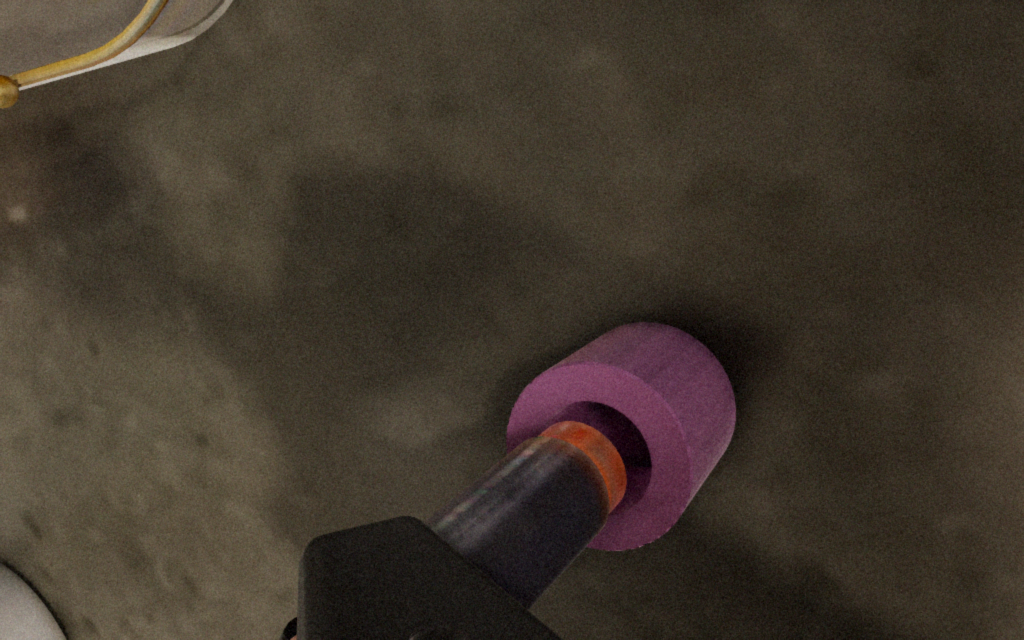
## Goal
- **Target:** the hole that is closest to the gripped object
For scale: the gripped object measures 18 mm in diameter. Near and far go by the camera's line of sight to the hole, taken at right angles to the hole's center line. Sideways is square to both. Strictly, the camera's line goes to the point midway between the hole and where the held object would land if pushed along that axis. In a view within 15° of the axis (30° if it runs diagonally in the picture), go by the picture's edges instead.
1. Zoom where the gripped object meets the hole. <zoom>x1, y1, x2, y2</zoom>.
<zoom>430, 350, 700, 620</zoom>
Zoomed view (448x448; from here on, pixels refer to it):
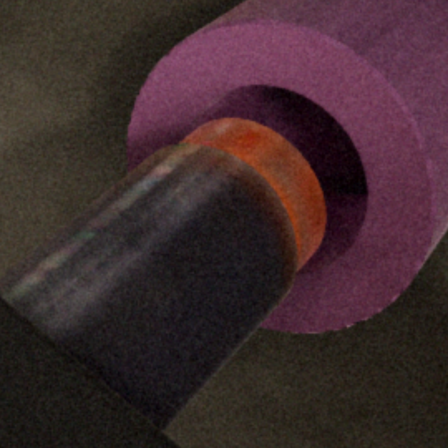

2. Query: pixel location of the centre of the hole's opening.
(271, 181)

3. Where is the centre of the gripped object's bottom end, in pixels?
(251, 193)

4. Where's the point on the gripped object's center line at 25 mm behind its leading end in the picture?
(110, 327)

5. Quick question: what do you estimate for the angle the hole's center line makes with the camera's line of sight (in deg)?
31°

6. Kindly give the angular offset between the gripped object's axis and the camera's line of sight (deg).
41°

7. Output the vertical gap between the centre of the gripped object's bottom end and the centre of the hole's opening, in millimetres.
4 mm

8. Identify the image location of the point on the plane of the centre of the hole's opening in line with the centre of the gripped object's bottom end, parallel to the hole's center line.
(265, 180)

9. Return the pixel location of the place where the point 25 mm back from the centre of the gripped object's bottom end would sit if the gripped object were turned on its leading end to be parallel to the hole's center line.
(135, 302)

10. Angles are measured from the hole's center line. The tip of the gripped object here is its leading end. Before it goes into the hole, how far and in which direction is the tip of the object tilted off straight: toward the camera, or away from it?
9° toward the camera

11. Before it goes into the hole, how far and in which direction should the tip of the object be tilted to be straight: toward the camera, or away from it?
9° away from the camera

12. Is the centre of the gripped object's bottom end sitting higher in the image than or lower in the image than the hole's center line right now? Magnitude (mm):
0 mm

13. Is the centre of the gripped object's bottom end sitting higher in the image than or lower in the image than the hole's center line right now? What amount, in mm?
0 mm

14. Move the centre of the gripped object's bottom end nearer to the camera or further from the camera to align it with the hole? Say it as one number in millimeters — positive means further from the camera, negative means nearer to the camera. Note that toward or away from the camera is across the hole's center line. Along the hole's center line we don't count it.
0
